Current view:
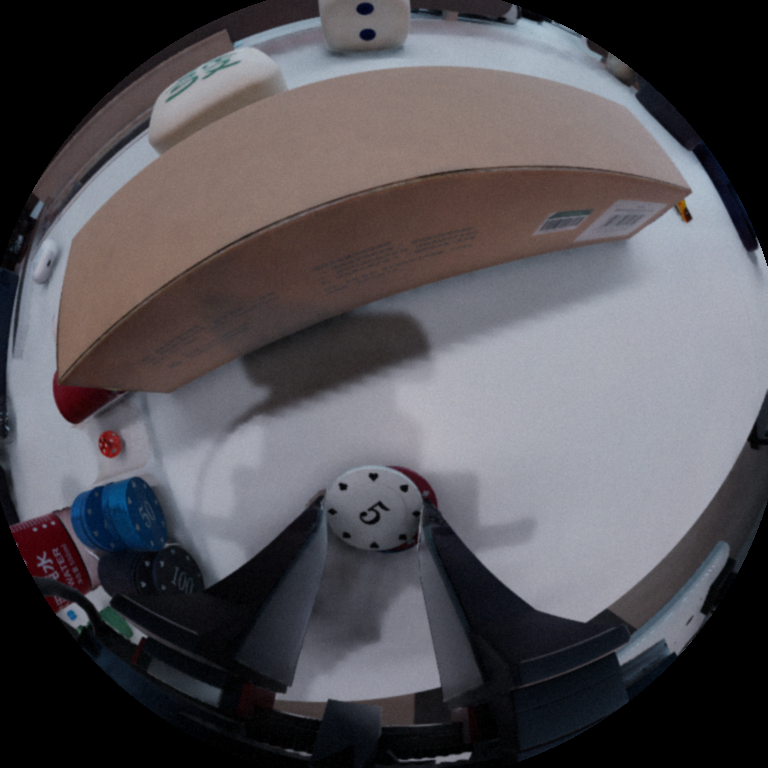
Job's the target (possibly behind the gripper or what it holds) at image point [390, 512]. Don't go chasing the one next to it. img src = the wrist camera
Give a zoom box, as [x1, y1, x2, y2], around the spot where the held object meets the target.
[260, 390, 490, 620]
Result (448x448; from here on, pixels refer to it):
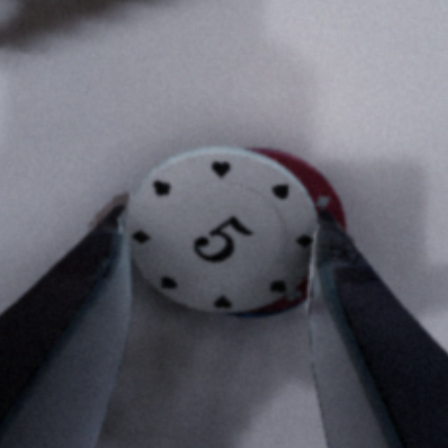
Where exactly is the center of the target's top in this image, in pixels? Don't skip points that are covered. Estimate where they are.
(254, 238)
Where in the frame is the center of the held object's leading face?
(222, 232)
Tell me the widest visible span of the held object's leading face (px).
190
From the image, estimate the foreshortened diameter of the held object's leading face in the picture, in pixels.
159
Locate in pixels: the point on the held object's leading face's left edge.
(128, 226)
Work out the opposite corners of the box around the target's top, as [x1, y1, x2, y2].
[162, 150, 346, 314]
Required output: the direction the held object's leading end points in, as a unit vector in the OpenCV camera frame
[0.03, -0.08, 1.00]
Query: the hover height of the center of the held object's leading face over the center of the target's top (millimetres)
3
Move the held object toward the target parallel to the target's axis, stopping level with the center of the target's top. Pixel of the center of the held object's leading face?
(222, 227)
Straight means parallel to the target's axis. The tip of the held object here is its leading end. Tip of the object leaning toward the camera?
Yes
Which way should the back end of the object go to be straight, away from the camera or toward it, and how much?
Toward the camera, 7 degrees.
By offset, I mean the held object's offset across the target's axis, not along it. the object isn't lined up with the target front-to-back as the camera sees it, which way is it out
forward, toward the camera
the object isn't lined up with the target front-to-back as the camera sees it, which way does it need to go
back, away from the camera
